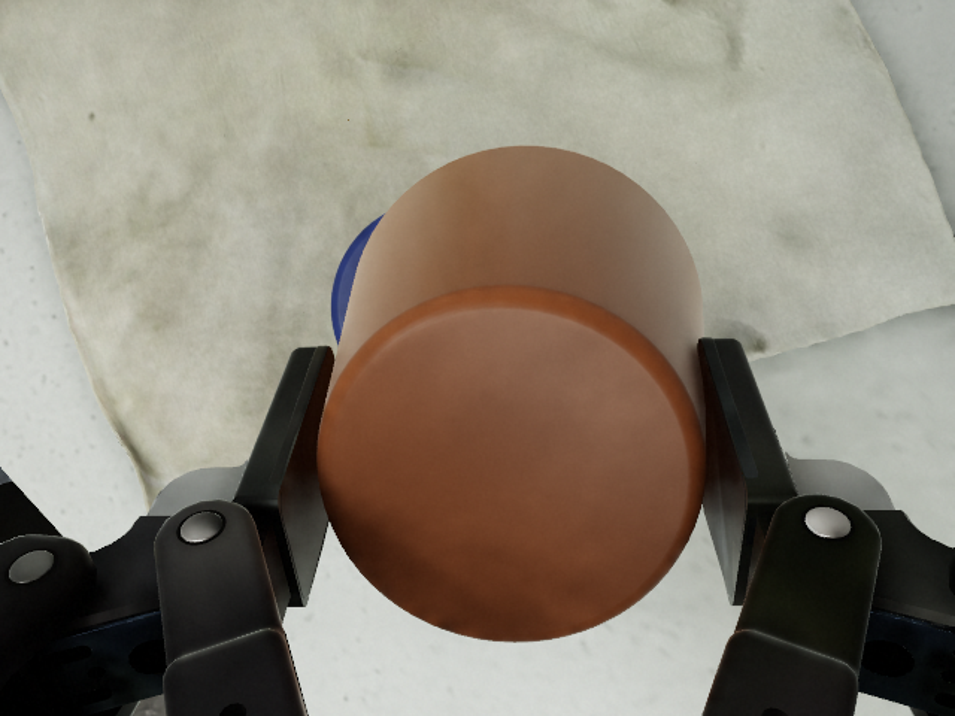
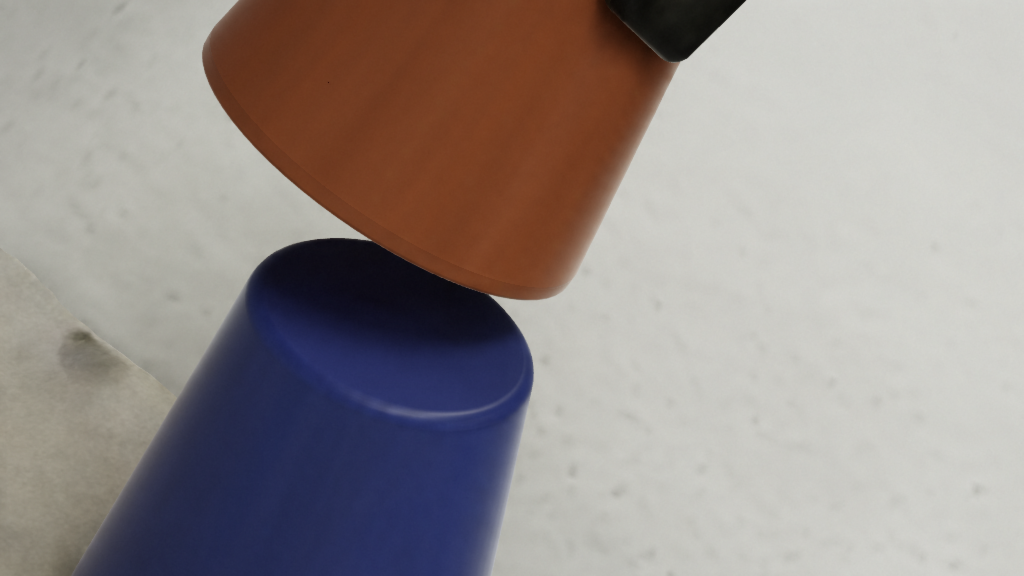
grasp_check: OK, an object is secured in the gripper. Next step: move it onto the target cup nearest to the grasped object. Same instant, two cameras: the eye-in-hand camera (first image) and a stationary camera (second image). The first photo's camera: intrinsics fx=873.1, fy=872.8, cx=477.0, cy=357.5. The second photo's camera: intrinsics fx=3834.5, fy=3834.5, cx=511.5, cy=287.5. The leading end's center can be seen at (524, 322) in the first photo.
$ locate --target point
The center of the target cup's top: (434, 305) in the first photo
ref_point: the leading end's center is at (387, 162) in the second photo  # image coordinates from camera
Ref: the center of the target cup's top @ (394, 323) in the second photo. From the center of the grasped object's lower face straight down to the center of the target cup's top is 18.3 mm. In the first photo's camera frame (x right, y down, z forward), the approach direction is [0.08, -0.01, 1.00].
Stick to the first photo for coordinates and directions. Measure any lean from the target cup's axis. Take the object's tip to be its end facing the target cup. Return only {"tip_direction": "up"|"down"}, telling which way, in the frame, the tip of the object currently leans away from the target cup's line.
{"tip_direction": "up"}
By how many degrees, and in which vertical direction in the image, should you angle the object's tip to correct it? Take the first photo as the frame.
17° down
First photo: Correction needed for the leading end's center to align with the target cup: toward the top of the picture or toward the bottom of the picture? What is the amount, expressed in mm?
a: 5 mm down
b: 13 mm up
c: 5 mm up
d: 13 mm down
c
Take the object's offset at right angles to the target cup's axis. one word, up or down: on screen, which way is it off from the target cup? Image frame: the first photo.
down
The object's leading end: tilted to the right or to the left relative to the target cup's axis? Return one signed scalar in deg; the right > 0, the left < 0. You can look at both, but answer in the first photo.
0
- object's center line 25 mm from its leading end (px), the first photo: (520, 355)
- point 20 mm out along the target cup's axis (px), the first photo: (423, 301)
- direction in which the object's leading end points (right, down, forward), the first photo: [0.08, -0.30, 0.95]
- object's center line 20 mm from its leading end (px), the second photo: (447, 74)
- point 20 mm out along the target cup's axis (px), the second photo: (429, 233)
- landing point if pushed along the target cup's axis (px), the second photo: (356, 244)
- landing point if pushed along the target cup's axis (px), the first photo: (526, 324)
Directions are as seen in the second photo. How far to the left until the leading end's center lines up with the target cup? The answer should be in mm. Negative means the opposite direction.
-11
